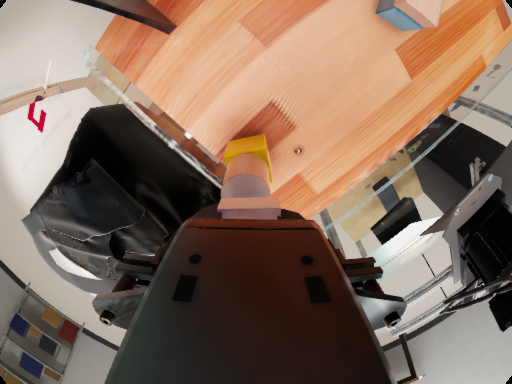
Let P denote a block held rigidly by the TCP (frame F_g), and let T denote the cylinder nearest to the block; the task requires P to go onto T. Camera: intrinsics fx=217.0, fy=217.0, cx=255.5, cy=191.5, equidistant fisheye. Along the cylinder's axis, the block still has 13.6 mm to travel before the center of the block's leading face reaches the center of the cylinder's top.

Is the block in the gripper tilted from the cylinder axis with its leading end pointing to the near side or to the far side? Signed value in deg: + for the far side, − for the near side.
13
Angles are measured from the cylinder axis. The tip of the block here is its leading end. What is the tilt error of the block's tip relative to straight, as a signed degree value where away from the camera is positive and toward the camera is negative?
+13°
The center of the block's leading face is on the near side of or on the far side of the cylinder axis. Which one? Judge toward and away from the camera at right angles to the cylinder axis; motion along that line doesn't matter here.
far side
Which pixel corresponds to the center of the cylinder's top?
(245,196)
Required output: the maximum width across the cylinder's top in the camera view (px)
50 px
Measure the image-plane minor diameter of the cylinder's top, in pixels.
42 px
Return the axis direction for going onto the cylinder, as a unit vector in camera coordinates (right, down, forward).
[0.01, -0.53, 0.85]
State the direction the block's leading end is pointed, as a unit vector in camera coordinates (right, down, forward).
[-0.01, -0.33, 0.94]
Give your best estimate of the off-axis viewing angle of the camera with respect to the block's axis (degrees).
27°
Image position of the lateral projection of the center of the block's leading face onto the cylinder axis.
(244,210)
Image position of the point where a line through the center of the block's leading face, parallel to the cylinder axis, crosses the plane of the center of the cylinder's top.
(250,207)
